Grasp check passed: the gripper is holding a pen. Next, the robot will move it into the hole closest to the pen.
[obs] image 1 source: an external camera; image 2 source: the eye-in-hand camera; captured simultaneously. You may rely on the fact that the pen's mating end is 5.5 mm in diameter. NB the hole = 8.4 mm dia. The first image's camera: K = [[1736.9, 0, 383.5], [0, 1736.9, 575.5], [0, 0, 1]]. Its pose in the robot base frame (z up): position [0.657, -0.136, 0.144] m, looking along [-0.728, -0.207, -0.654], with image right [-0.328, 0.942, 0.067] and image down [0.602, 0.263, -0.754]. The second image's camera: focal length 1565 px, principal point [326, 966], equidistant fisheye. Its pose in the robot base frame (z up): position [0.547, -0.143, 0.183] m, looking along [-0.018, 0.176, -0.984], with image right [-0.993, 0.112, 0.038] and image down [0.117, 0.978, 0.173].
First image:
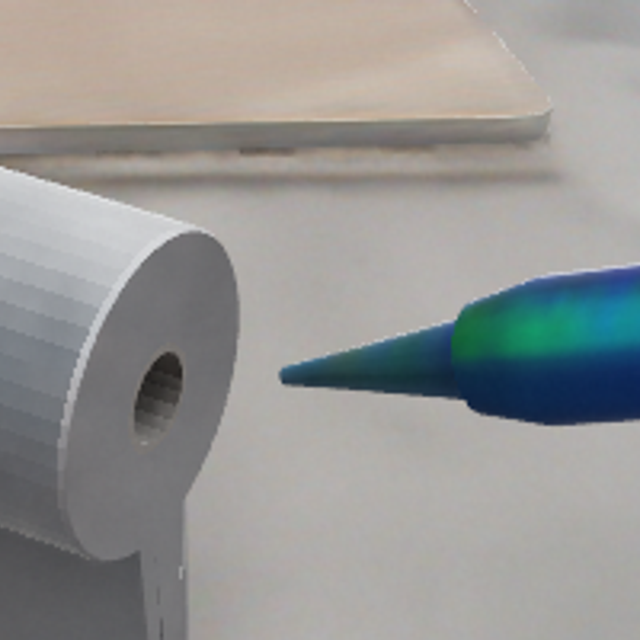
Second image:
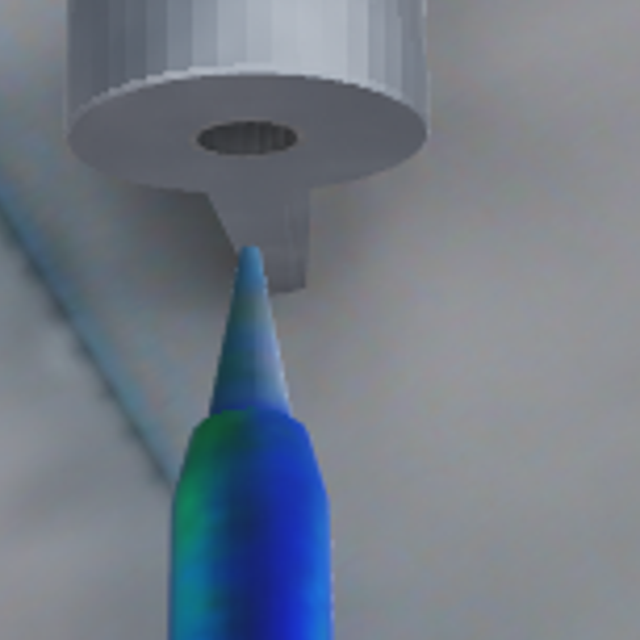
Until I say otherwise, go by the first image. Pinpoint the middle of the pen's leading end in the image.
[284, 376]
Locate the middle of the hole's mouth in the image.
[158, 398]
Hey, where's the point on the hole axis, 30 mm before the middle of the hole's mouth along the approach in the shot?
[472, 503]
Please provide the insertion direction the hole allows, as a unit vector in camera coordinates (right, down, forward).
[-0.91, -0.32, 0.28]
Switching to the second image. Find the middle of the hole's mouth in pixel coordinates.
[247, 139]
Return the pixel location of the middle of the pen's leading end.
[249, 251]
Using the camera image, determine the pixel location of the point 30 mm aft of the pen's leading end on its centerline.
[250, 577]
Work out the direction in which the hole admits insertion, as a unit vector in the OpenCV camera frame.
[-0.02, -0.98, -0.17]
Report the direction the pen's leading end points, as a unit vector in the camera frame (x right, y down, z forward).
[-0.02, -0.97, 0.25]
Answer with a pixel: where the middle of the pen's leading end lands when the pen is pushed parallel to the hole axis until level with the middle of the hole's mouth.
[248, 111]
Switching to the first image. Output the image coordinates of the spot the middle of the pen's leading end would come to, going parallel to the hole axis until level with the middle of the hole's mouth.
[157, 335]
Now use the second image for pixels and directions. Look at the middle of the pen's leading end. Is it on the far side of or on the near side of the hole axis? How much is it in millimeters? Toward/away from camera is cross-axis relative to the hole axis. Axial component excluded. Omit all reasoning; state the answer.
Near side, 7 mm
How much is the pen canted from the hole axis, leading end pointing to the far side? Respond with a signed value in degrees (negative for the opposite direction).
24
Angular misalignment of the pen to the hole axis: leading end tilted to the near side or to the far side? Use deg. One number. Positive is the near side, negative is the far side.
-24
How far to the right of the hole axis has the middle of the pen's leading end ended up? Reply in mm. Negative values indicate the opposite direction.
0
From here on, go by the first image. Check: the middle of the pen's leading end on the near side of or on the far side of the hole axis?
Near side
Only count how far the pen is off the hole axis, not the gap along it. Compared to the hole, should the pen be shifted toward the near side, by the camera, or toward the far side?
Toward the far side, 4 mm.
